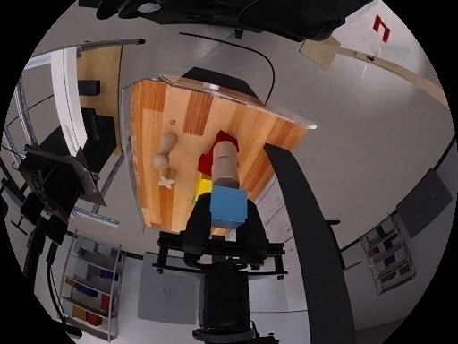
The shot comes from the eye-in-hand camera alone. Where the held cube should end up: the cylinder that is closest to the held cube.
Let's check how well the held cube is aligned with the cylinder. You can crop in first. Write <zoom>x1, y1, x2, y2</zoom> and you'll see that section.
<zoom>180, 130, 280, 230</zoom>
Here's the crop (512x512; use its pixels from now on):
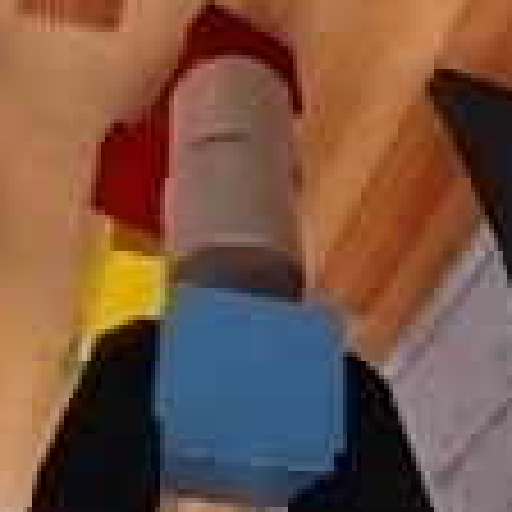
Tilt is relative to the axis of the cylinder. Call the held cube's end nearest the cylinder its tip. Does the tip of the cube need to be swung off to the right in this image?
No.
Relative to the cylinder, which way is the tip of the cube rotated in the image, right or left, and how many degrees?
Right, 7 degrees
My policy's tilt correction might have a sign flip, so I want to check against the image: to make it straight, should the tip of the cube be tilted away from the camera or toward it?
The tip should be tilted away from the camera.
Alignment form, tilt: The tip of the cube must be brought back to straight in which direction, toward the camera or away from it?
The tip must be brought back 12° away from the camera.
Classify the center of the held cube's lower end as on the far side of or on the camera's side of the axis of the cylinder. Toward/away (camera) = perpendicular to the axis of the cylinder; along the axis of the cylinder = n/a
Camera's side
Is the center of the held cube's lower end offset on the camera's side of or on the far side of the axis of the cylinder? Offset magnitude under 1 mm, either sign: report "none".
Camera's side
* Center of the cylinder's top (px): (235, 291)
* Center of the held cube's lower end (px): (237, 330)
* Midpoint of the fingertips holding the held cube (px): (233, 374)
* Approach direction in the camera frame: [-0.06, -0.70, 0.72]
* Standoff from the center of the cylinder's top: 1.38 cm
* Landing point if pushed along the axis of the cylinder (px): (234, 273)
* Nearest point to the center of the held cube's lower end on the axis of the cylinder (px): (239, 348)
